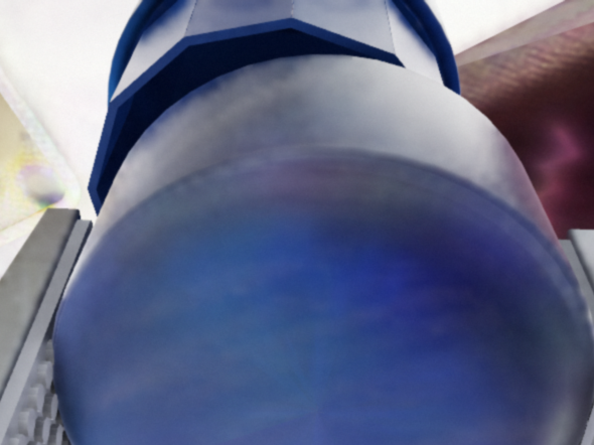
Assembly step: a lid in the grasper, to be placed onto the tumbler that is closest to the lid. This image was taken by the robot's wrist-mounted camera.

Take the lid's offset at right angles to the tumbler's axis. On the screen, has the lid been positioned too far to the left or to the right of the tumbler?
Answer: It has been positioned too far to the right.
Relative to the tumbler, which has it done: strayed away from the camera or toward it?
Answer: away
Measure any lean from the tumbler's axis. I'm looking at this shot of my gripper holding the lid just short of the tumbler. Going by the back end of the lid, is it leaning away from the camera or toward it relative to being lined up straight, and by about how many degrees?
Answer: Toward the camera, 3°
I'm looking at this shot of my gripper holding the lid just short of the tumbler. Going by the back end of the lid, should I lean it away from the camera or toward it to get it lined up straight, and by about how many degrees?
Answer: Away from the camera, 3°
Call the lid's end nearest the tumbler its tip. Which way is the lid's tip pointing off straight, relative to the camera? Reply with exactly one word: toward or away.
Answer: away
